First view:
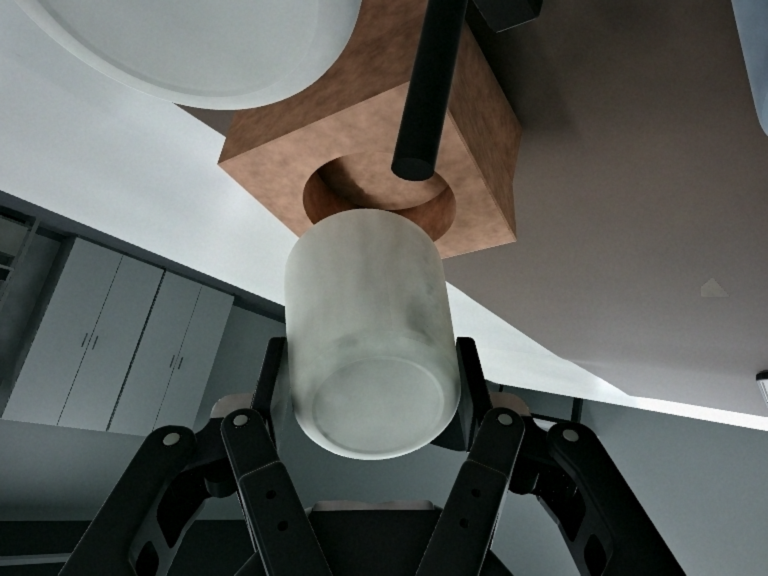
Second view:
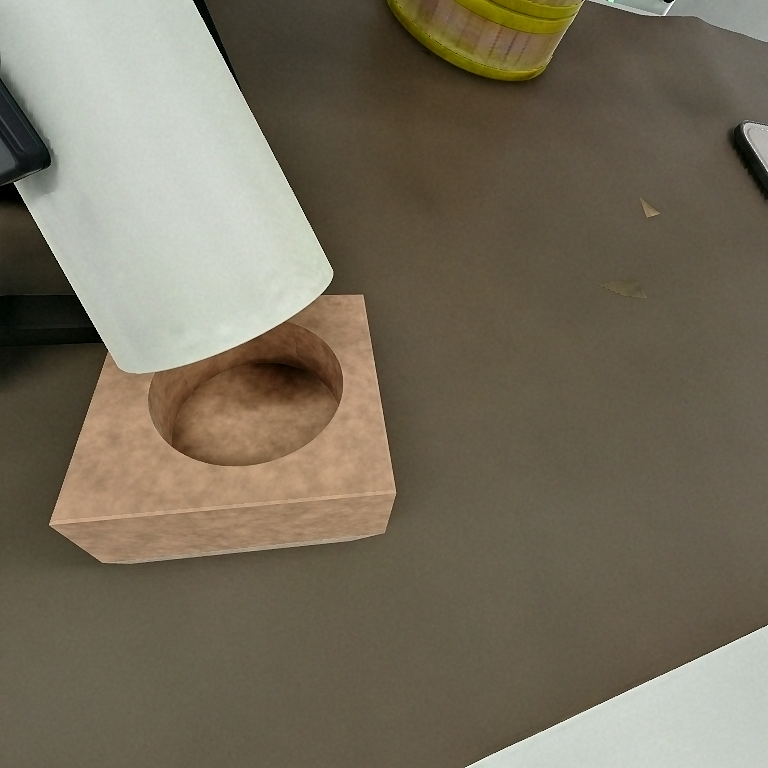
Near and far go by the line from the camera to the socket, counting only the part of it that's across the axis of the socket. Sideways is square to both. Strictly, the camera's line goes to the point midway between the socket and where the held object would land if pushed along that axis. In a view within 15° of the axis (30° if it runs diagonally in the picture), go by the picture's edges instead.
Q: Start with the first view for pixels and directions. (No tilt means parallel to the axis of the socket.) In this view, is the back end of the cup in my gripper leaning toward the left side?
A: No
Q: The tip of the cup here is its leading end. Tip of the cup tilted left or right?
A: Left
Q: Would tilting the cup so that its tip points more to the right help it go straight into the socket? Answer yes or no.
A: yes
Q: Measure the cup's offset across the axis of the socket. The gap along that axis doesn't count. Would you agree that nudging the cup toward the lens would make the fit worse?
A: No
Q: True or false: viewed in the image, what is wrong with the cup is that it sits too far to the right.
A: False
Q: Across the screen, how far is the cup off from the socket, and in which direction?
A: 3.3 mm to the left
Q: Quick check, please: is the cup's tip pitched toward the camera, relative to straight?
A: No
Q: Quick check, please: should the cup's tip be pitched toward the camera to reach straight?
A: Yes
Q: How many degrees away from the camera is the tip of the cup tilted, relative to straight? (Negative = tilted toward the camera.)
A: 29°
